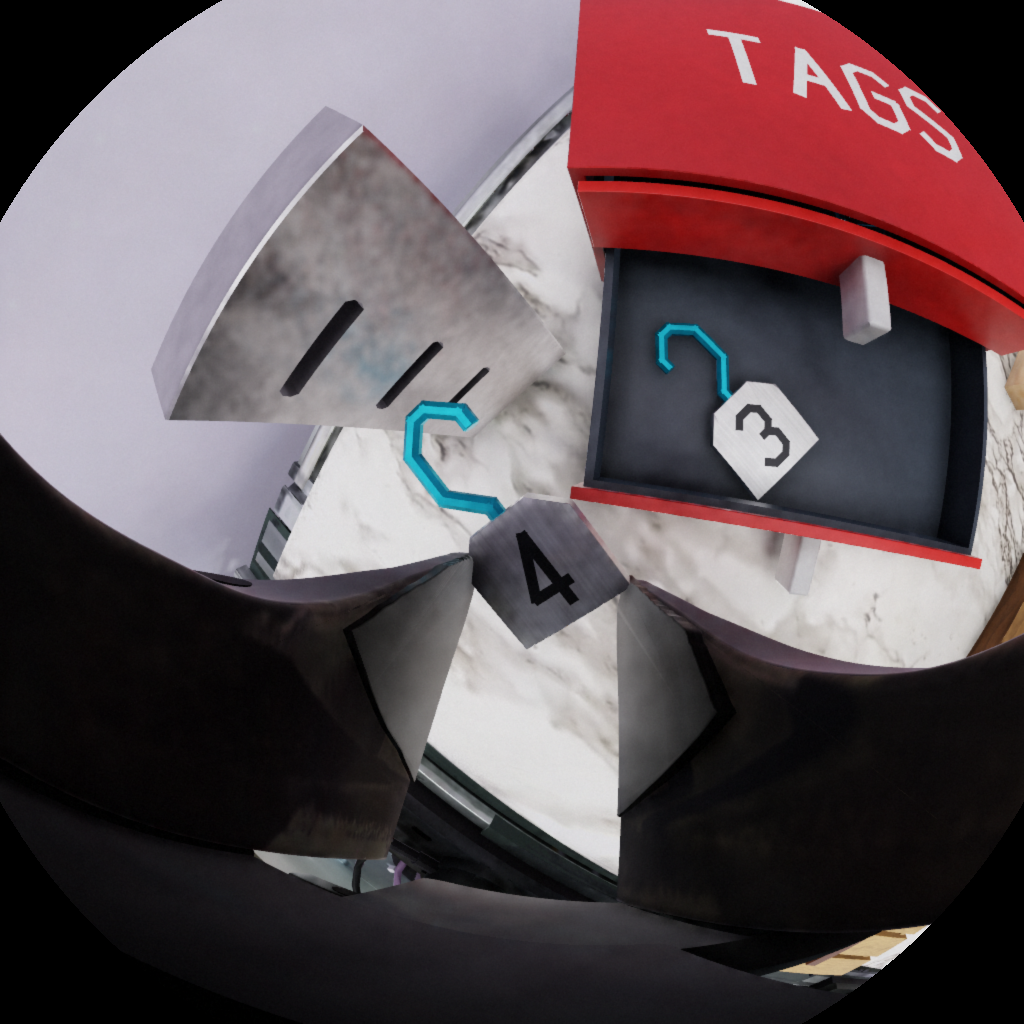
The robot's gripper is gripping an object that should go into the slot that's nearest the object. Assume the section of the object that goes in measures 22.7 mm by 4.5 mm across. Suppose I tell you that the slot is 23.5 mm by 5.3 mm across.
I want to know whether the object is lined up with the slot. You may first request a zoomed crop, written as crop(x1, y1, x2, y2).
crop(260, 270, 660, 670)
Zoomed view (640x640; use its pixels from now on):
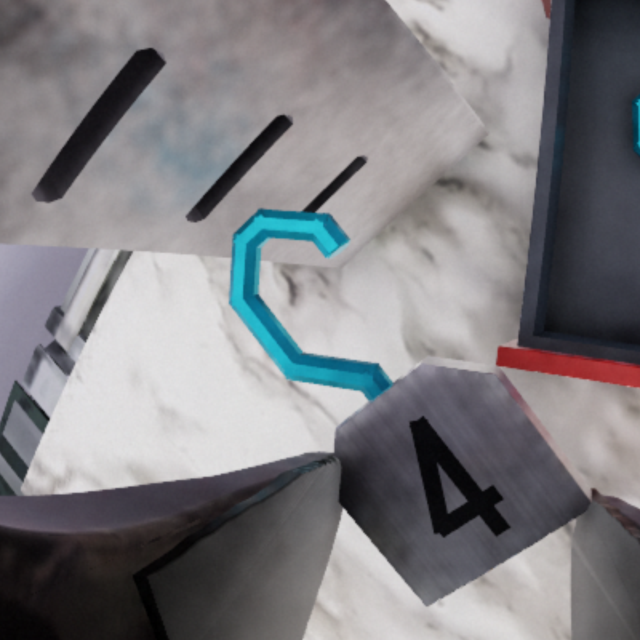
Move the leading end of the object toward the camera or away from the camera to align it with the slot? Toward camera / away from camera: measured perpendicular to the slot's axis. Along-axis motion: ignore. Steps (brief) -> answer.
Leading end at (248, 221), slot at (238, 169)
Gap along the axis ≈ 5.0 mm
Pushed straight in, it lands at (231, 200)
Its miss has a component of 19.9 px away from the camera
Scale that way ≈ 2.9 px/mm
Offset = 19.9 / 2.9 = 6.9 mm
Answer: Toward
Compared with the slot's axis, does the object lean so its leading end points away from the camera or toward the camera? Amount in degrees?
8° toward
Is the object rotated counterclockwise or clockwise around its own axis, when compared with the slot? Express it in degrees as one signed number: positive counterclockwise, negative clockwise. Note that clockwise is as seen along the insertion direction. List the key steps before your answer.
Across its leading end, its midline runs from (229, 239) to (267, 202)
Matched to the slot, that would run from (229, 239) to (267, 202)
So it's rolled about 0°
Answer: 0
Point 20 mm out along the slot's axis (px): (312, 262)
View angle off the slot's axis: 60°
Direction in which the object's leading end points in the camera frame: [-0.62, -0.79, -0.05]
